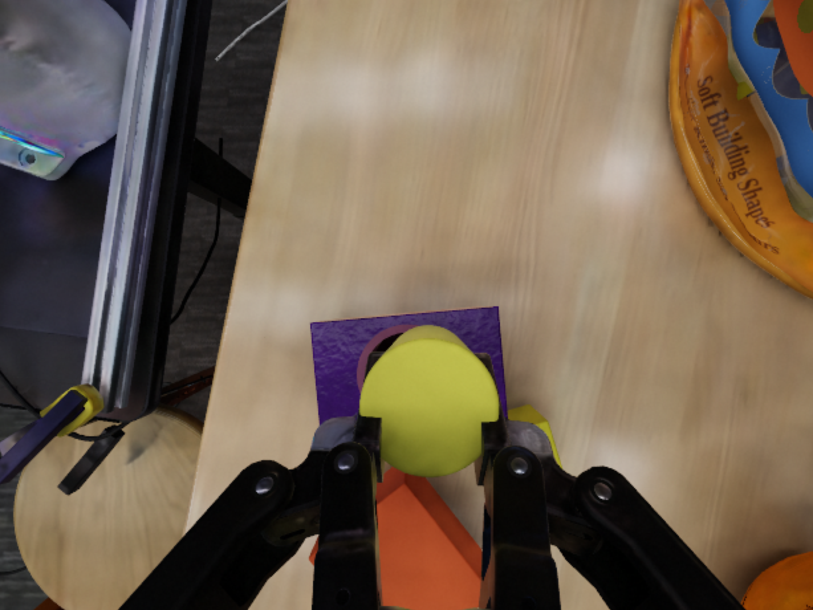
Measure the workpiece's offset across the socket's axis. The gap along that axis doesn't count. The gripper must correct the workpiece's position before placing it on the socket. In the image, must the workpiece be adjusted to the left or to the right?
To the left
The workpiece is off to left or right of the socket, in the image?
Right
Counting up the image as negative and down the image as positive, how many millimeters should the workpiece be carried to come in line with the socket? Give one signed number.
+4 mm
